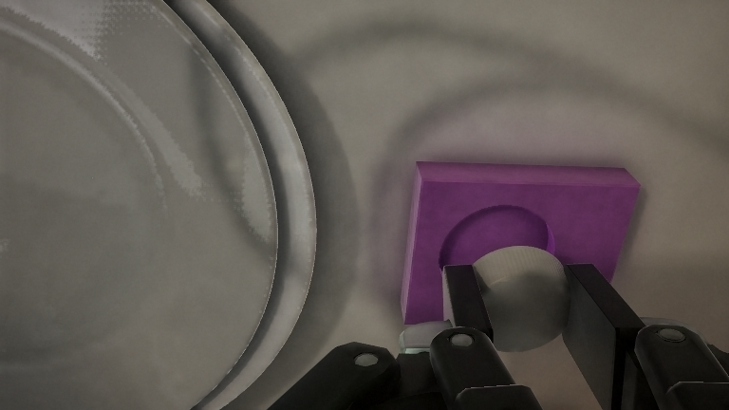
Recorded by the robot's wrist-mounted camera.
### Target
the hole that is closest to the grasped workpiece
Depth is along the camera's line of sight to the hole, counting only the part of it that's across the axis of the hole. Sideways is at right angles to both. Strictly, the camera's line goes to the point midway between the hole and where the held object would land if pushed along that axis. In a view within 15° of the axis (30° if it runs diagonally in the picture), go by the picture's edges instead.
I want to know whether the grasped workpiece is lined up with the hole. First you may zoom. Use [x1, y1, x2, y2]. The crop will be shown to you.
[400, 150, 610, 360]
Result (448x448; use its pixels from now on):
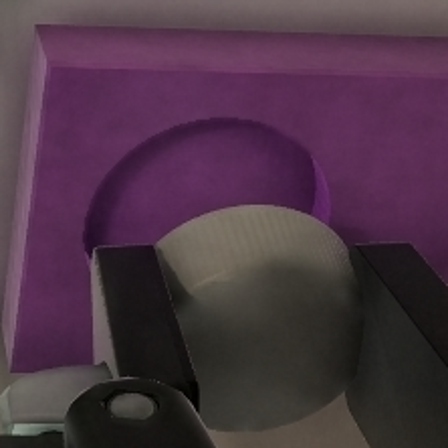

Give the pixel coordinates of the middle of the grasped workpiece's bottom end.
x=238, y=298

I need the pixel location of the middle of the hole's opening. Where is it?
x=206, y=227

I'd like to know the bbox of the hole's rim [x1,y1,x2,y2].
[84, 117, 329, 327]

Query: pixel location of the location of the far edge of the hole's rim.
x=246, y=316

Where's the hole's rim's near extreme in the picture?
x=164, y=130

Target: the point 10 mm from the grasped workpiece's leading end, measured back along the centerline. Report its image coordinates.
x=258, y=352

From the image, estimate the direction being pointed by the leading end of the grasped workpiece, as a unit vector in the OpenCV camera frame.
[-0.04, -0.53, 0.84]

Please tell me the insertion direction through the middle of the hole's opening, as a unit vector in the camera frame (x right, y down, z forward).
[-0.06, -0.48, 0.87]

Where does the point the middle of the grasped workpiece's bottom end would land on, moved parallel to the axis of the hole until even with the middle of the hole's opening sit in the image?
x=202, y=216

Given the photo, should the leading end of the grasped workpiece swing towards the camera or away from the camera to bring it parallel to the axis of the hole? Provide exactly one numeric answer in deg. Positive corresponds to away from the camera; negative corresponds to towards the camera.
3

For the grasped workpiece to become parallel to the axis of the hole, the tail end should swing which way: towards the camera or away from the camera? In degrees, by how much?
Towards, 3°

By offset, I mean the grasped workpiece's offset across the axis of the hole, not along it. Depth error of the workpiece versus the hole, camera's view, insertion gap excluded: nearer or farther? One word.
nearer

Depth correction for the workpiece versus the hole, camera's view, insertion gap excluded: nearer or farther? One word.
farther

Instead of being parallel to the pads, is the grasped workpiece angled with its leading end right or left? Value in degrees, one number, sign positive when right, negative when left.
-3

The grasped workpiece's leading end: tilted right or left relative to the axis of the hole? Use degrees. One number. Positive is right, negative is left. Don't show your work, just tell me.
3

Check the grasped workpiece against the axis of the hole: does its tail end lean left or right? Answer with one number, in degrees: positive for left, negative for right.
3
